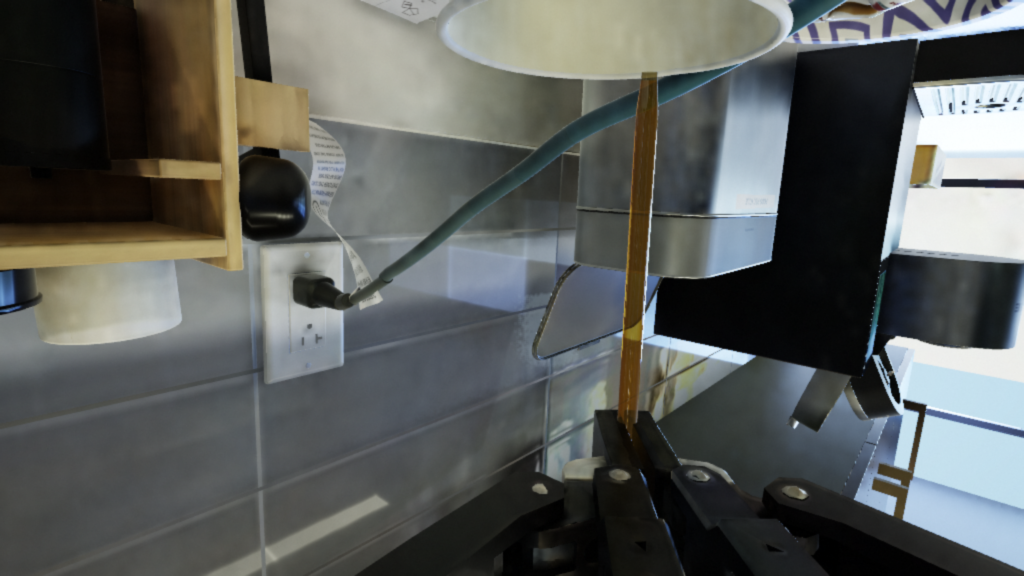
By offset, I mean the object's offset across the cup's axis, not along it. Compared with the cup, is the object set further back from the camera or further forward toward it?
Further forward
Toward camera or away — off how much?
7 mm toward the camera.
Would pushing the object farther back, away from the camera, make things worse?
No
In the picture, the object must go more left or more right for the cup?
More left
